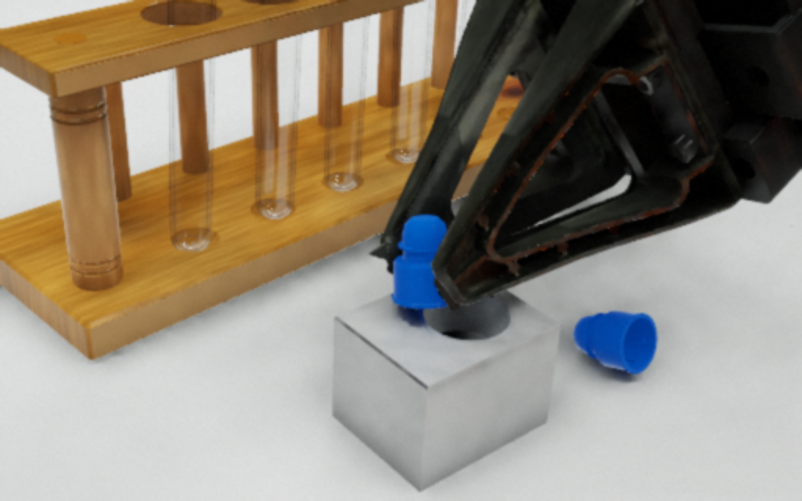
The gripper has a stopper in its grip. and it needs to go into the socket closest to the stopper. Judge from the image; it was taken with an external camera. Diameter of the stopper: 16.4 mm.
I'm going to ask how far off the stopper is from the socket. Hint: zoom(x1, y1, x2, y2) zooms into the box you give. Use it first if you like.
zoom(300, 160, 560, 420)
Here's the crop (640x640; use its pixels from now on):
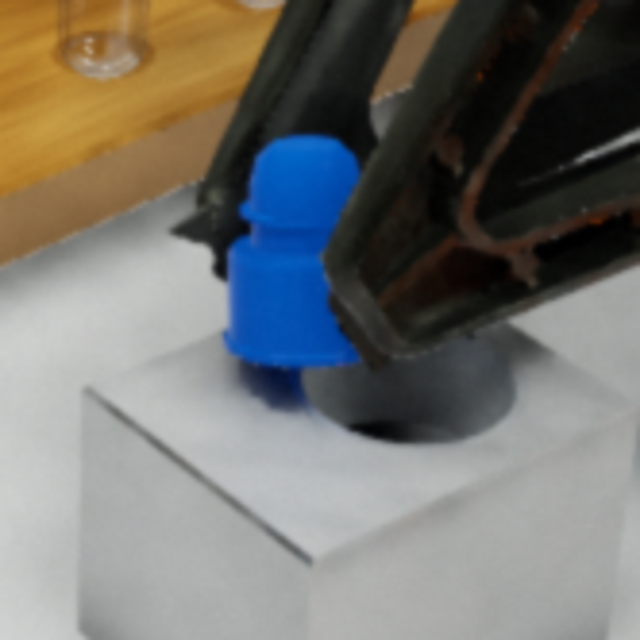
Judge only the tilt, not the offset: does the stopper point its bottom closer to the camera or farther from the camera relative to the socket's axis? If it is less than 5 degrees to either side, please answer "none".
Closer
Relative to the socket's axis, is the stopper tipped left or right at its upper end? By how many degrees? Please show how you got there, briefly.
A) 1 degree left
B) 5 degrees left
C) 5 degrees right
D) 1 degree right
Bottom at (307, 343)
20 mm back along its center line: (305, 143)
If it were straight, that would be at (319, 165)
The difference has a component of 17.0 px left
At about 10.52 px/mm, that's 17.0 / 10.52 = 1.6 mm
Its upper end leans asin(1.6 / 20) = 5° that way, so its bottom points right
Answer: B
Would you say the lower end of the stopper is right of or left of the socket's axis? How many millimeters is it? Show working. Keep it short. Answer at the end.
Bottom at (307, 343), socket at (408, 382)
Gap along the axis ≈ 4.0 mm
Pushed straight in, it lands at (305, 376)
Its miss has a component of 103.3 px left
Scale that way ≈ 10.15 px/mm
Offset = 103.3 / 10.15 = 10.2 mm
Answer: Left, 10.2 mm
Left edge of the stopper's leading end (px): (224, 342)
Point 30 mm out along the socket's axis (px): (432, 114)
